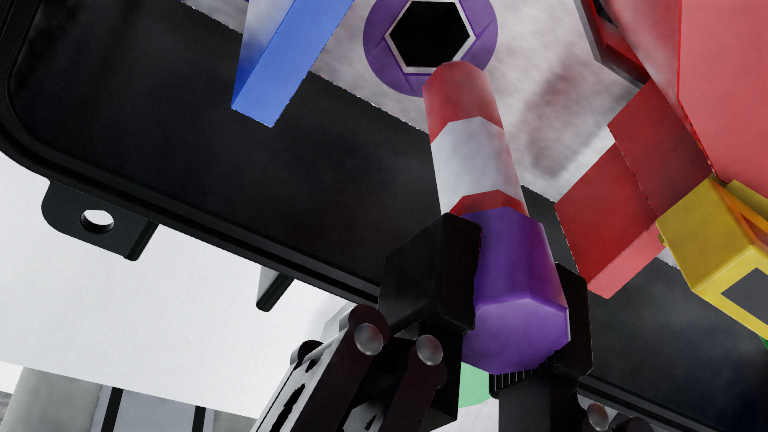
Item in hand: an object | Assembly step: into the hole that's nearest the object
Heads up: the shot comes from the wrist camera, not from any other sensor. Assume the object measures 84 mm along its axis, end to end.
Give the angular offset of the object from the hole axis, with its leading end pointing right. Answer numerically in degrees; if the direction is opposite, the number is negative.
1.6
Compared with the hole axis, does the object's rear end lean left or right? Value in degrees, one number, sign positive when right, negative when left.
-1.6
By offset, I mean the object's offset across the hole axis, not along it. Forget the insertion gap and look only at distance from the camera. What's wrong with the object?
Too far from the camera.
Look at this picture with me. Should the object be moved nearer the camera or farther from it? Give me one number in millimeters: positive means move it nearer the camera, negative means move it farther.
+7.6 mm
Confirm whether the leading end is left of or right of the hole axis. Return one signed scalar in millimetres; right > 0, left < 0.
3.0
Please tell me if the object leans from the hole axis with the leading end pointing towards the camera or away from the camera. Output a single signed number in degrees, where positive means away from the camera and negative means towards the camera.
-1.1
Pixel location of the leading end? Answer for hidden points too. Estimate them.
[452, 72]
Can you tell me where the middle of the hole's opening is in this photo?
[430, 38]
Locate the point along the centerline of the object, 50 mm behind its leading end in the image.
[481, 203]
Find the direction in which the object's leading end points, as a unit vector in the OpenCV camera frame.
[-0.04, -0.65, 0.76]
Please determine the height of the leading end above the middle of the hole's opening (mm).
5.7 mm
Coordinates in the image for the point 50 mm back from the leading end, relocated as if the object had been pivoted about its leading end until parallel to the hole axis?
[487, 198]
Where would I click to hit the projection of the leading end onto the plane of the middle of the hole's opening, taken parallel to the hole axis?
[449, 61]
